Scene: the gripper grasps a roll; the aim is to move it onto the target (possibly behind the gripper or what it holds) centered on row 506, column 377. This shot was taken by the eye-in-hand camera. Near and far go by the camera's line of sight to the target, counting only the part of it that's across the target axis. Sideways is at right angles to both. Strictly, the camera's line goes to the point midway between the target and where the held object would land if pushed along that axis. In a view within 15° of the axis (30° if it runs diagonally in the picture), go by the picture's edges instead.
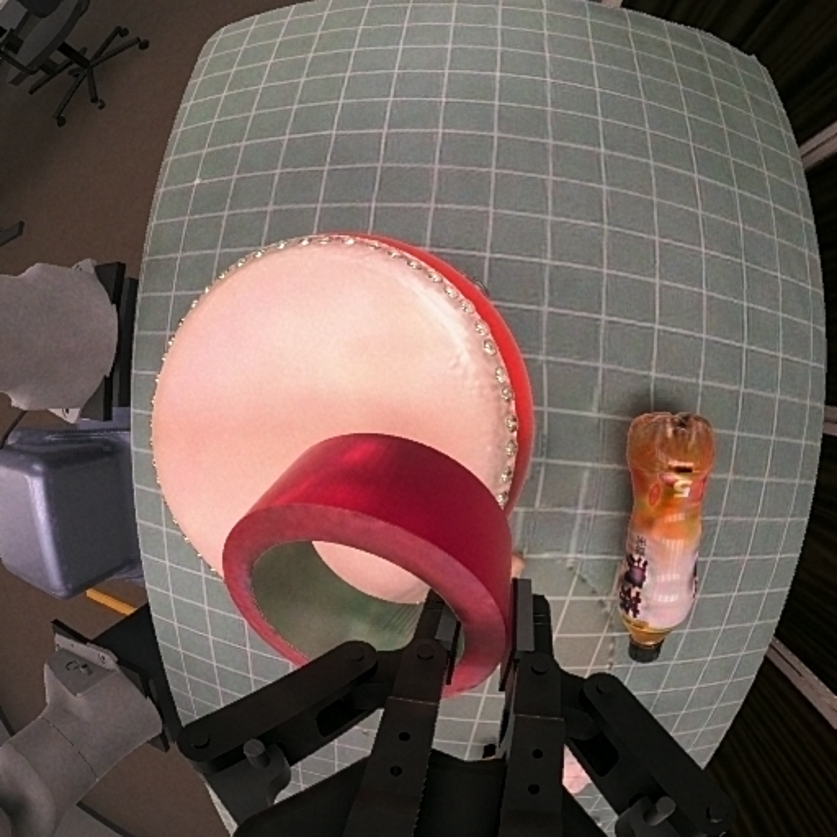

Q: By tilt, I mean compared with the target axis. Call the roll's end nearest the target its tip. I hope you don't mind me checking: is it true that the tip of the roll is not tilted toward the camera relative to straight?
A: No
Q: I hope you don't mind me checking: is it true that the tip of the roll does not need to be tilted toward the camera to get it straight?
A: Yes
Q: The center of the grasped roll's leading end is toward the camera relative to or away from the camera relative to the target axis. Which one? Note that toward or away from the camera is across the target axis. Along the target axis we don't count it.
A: away
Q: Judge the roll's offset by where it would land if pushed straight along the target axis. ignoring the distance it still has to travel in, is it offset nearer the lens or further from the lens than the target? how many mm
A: further from the lens, 2.4 mm
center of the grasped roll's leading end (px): [388, 542]
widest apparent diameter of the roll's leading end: 241 px
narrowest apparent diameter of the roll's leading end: 175 px
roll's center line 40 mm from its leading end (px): [356, 613]
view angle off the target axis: 20.3°
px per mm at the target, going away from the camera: 2.0
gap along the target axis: 2.43 cm
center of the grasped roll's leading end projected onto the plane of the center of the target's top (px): [397, 524]
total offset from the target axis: 1.29 cm
